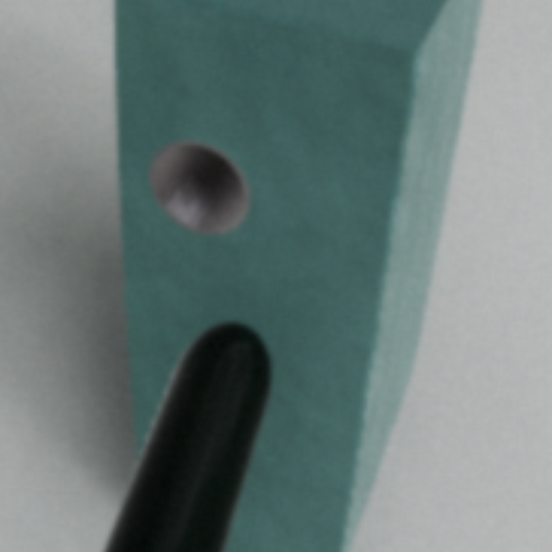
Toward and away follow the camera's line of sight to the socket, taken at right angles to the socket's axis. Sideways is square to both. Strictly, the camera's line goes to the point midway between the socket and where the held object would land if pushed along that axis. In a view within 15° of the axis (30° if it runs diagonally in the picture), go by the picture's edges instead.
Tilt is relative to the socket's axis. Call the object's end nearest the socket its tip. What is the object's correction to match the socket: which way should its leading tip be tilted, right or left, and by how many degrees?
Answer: Right, 6.6 degrees
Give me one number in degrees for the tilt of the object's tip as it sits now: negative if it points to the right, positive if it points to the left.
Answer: +6.6°
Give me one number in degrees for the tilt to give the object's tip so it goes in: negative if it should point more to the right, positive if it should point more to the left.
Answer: -6.6°
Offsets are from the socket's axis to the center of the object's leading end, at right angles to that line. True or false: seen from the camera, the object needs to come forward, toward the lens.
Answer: True
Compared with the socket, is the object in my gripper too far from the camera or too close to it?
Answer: It's too far from the camera.
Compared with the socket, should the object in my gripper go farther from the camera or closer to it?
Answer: It should go closer to the camera.
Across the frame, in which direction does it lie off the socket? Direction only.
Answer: right
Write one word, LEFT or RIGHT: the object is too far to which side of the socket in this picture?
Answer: RIGHT
